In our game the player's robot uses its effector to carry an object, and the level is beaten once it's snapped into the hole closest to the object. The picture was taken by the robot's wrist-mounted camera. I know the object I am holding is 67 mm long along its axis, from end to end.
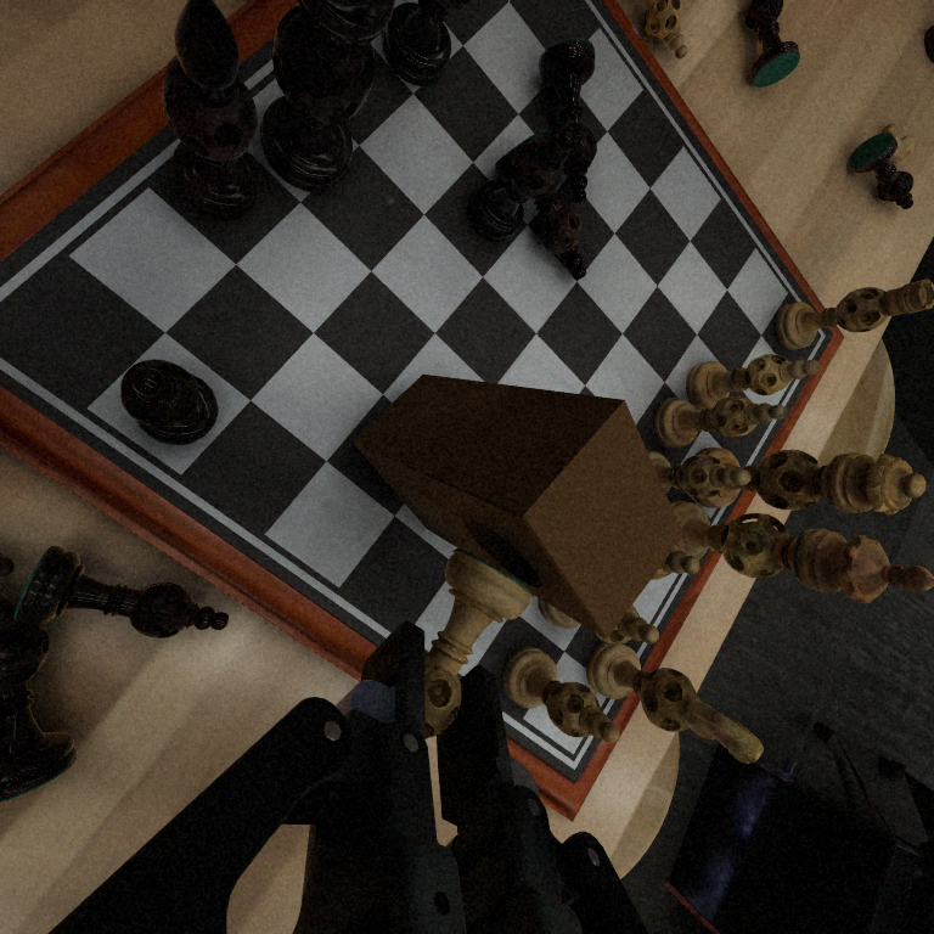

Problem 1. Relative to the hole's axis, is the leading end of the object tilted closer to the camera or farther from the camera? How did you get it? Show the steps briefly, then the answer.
If it were straight, the object would be seen about 80° from end-on
It's seen about 84° from end-on
Its back end leans 84 - 80 = 4° farther from the camera, so its leading end points closer to the camera
Answer: closer
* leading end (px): [494, 570]
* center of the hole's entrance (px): [500, 552]
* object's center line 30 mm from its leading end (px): [445, 658]
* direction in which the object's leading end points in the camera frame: [0.50, -0.83, 0.25]
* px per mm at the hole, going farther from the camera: 0.6
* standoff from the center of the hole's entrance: 6.6 mm
